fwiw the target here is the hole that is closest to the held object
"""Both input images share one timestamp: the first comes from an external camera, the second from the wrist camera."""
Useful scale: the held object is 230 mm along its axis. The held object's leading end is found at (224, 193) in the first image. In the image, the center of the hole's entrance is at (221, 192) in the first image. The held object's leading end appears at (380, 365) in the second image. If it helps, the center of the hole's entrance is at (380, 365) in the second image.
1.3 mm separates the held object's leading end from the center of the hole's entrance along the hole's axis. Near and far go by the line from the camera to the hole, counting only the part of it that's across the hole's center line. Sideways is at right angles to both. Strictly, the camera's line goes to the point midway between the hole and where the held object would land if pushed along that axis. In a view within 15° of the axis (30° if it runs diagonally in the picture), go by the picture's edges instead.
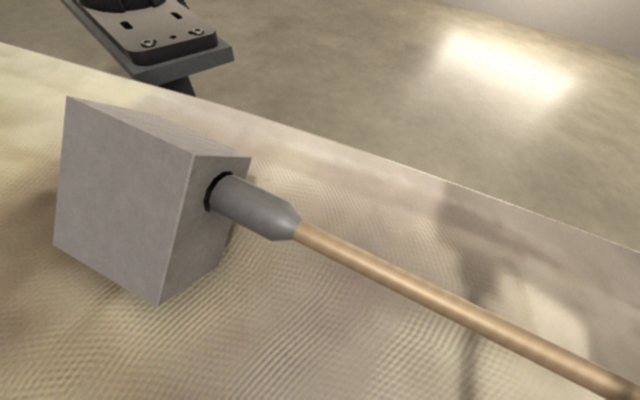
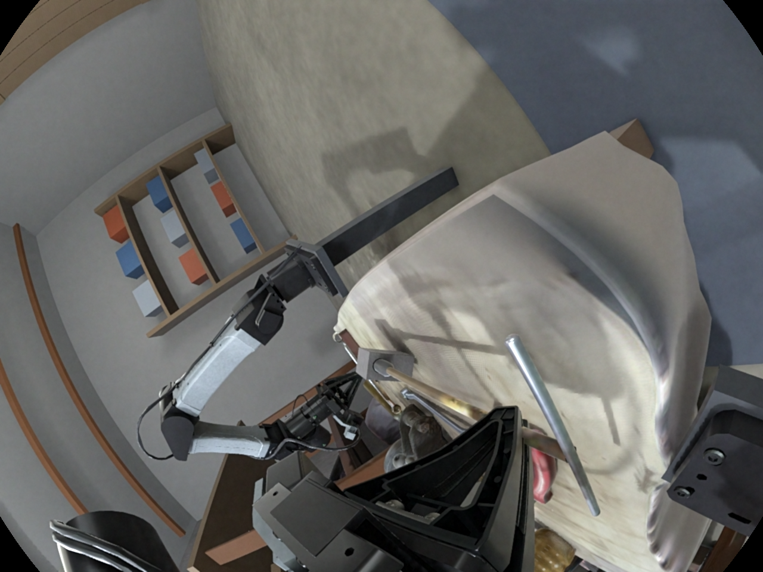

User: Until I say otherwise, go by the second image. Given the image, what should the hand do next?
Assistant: It's lined up and straight, so guide it straight in.

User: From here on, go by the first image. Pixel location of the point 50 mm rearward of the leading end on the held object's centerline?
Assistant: (362, 262)

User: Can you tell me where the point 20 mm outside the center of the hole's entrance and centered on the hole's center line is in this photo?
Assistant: (272, 217)

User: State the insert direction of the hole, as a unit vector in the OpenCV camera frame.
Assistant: [-0.90, -0.41, 0.15]

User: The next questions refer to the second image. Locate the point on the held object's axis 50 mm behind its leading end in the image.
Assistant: (398, 375)

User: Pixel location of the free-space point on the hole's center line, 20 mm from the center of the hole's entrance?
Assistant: (386, 368)

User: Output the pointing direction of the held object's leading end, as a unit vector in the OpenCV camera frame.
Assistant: [-0.31, 0.08, 0.95]

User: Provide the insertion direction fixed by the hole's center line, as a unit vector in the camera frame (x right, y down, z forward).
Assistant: [-0.30, 0.09, 0.95]

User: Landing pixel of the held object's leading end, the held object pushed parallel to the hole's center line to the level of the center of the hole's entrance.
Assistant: (379, 365)

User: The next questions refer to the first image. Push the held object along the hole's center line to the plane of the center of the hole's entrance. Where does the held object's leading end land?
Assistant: (221, 192)
